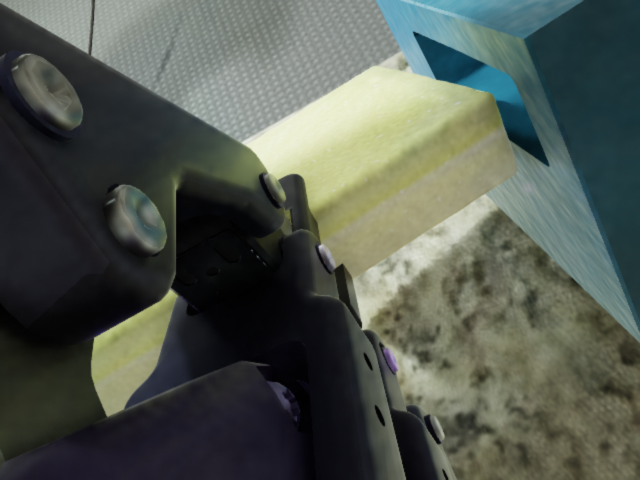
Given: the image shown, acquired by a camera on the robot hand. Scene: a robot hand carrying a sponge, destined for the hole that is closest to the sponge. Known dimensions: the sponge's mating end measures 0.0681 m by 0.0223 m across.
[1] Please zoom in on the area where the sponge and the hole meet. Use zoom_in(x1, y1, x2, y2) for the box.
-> zoom_in(240, 0, 590, 350)
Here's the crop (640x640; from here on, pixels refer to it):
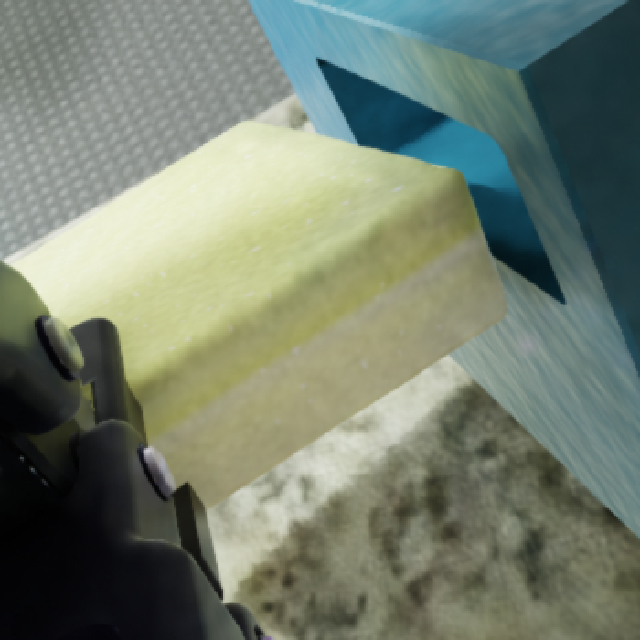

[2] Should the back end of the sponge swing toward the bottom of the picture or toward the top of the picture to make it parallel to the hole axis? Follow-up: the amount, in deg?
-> down, 0.4 degrees

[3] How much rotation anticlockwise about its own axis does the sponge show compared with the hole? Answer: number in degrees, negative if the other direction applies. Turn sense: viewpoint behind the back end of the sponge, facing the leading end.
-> -0.6

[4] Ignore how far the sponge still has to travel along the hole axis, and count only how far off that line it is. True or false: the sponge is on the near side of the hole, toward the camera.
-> False

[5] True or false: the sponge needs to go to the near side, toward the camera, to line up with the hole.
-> True

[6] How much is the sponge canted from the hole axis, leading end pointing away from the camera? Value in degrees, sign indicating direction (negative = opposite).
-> 11.5

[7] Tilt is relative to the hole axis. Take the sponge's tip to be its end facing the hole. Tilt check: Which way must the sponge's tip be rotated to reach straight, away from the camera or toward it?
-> The tip must be rotated 11.5° toward the camera.
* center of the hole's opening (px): (418, 159)
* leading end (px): (364, 196)
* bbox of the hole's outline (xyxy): [312, 53, 569, 308]
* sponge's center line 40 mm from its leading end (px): (145, 333)
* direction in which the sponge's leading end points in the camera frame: [0.84, -0.53, 0.07]
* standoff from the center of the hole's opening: 7.4 mm
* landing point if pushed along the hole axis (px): (406, 169)
